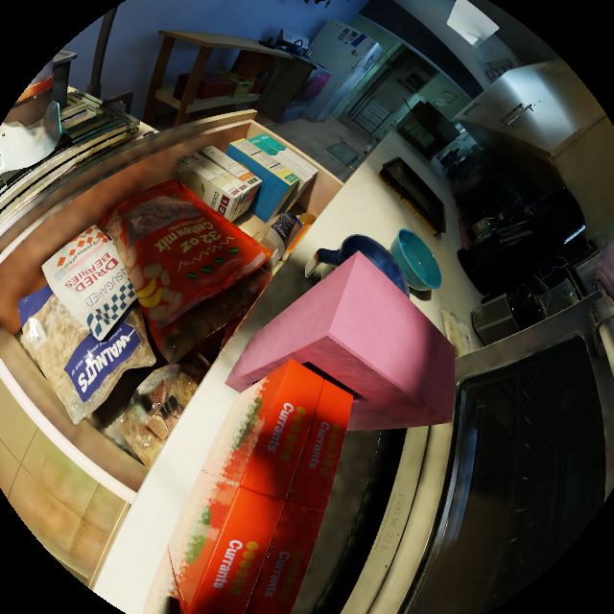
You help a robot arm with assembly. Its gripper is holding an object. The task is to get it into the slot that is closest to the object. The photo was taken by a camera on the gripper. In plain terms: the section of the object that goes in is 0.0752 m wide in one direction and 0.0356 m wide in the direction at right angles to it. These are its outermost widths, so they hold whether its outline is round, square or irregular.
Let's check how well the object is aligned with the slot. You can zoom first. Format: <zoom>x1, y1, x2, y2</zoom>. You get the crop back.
<zoom>140, 290, 450, 600</zoom>
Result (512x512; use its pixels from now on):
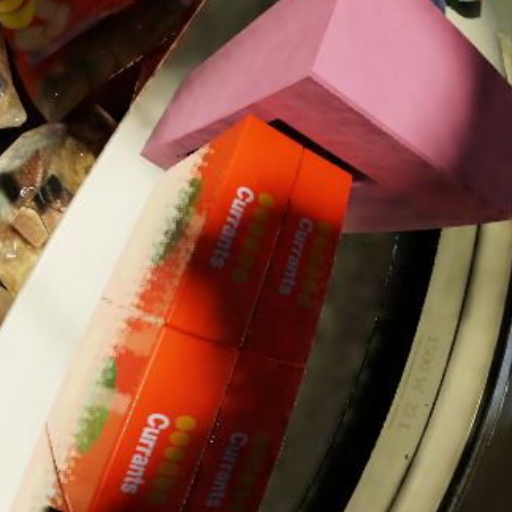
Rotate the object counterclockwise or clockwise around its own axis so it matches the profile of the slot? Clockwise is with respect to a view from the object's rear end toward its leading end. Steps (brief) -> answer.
Across its leading end, its midline runs from (192, 152) to (280, 201)
Matched to the slot, that would run from (193, 151) to (279, 201)
So it's rolled about 2° counterclockwise
Final answer: clockwise
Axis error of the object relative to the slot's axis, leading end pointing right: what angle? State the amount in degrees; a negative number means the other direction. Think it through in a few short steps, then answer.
Leading end at (237, 178)
50 mm back along its center line: (183, 319)
If it were straight, that would be at (175, 315)
The difference has a component of 9.7 px right
At about 3.44 px/mm, that's 9.7 / 3.44 = 2.8 mm
Its rear end leans asin(2.8 / 50) = 3° that way, so its leading end points left
Final answer: -3
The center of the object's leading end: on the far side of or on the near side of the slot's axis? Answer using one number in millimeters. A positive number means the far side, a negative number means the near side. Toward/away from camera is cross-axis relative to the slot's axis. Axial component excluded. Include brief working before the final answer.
Leading end at (237, 178), slot at (259, 169)
Gap along the axis ≈ 5.2 mm
Pushed straight in, it lands at (243, 164)
Its miss has a component of 1.4 px to the far side
Scale that way ≈ 0.92 px/mm
Offset = 1.4 / 0.92 = 1.5 mm
Final answer: 1.5
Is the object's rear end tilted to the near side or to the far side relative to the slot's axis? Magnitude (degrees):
near side, 7°
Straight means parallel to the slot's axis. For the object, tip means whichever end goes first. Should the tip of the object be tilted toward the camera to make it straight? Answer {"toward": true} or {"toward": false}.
{"toward": true}
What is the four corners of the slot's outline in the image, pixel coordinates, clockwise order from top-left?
(175, 155), (278, 118), (380, 183), (248, 198)
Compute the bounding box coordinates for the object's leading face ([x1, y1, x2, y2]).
[157, 111, 354, 216]
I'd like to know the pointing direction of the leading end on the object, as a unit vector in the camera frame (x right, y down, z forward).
[0.27, -0.65, 0.71]
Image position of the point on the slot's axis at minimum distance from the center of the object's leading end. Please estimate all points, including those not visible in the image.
(253, 183)
